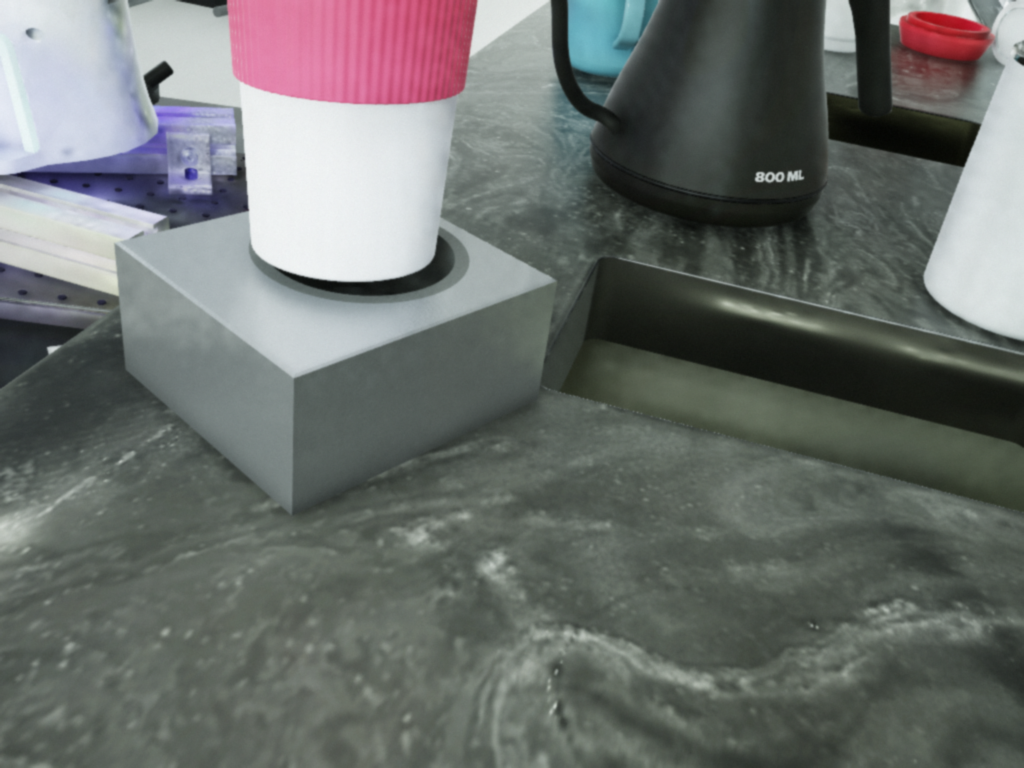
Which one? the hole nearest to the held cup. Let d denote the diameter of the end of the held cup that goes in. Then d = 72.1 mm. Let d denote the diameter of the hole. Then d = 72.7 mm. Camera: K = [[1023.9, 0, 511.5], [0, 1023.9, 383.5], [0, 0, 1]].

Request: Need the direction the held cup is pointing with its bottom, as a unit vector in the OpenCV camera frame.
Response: [-0.11, 0.88, 0.46]
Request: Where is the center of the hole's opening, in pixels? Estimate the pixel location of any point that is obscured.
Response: [361, 250]
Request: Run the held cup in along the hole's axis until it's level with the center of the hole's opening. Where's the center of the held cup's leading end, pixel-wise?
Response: [344, 257]
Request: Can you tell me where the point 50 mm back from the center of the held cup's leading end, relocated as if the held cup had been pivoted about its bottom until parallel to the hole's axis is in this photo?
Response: [349, 119]
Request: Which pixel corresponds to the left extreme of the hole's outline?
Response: [264, 244]
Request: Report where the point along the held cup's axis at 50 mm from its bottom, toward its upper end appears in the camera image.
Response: [349, 115]
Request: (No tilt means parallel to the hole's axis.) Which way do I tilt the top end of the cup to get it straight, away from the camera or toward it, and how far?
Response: Toward the camera, 5 degrees
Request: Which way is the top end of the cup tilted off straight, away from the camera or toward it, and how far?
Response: Away from the camera, 5 degrees
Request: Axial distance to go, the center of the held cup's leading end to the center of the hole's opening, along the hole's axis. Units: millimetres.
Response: 4 mm
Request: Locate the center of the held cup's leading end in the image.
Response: [344, 248]
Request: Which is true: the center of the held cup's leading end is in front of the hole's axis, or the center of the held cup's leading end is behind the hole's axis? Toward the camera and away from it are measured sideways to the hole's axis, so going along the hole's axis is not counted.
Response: In front
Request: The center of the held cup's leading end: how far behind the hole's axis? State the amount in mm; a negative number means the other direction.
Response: -7
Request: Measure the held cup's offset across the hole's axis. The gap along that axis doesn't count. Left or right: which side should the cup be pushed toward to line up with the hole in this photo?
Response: right
